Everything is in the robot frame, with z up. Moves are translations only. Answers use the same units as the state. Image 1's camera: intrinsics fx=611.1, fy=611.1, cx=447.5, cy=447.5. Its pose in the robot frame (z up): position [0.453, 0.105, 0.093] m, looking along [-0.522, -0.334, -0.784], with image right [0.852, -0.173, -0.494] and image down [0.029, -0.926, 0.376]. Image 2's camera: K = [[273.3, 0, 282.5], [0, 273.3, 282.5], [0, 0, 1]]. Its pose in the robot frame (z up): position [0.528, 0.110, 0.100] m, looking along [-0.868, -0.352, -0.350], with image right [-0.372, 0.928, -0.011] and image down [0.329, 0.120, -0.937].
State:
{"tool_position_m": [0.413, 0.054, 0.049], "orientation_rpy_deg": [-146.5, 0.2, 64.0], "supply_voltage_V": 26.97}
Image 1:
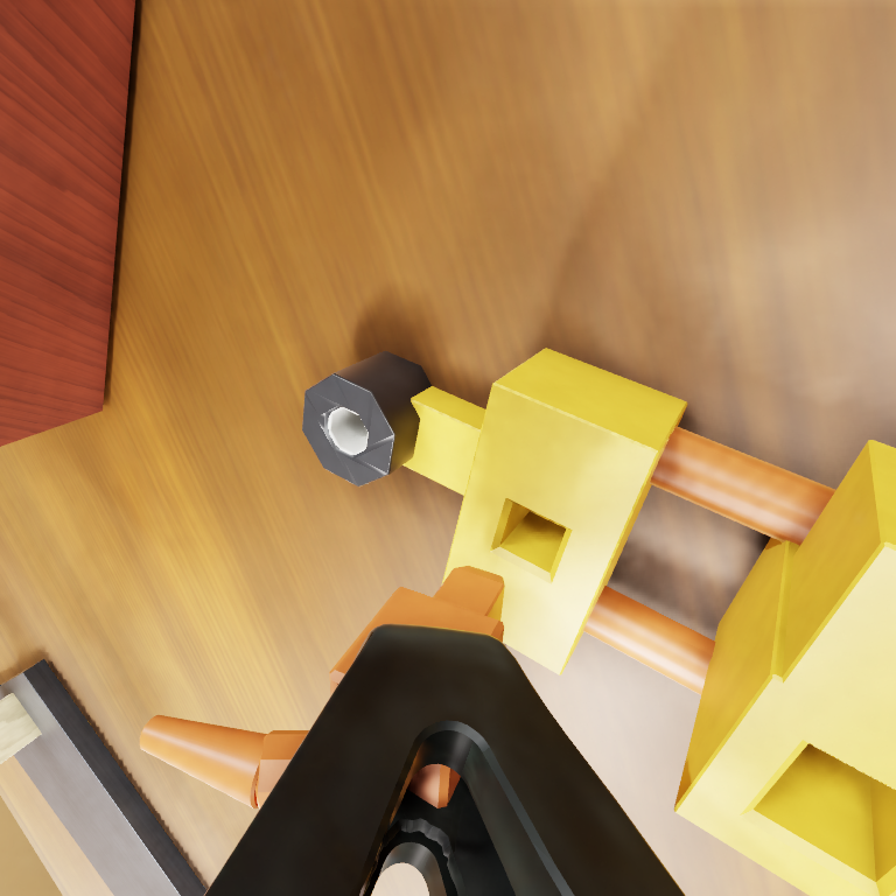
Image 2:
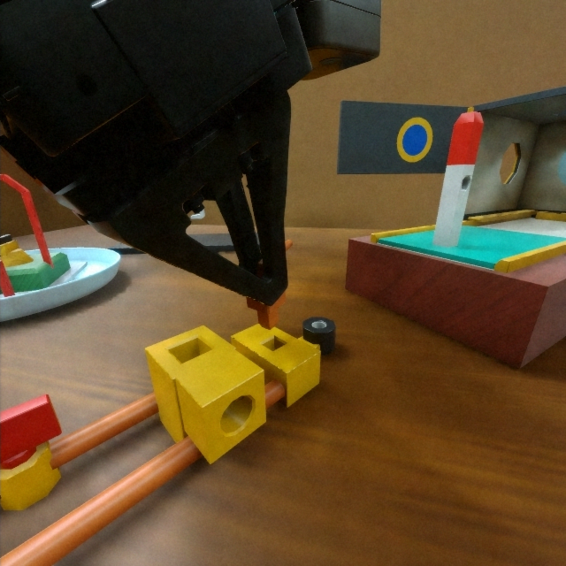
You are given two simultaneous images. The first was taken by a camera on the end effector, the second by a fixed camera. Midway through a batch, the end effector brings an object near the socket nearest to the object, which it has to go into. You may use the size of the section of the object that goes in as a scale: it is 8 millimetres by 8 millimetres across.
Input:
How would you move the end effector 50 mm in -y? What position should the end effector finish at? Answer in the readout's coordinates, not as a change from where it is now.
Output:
[0.413, 0.004, 0.049]
